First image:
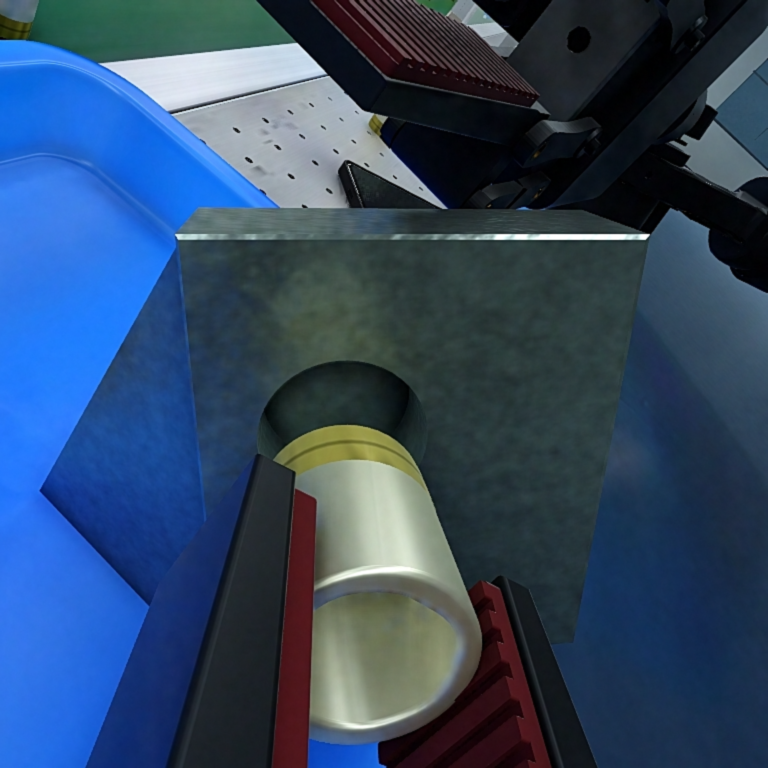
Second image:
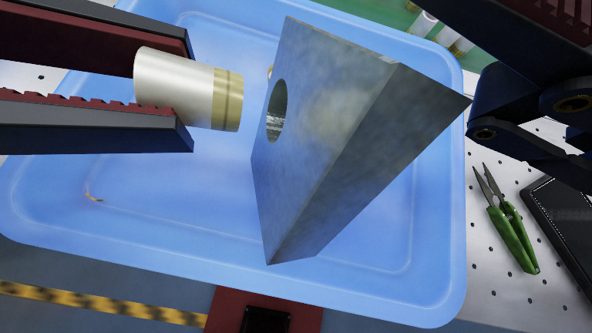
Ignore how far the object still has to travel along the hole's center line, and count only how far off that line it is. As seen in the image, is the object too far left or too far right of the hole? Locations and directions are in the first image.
Too far left
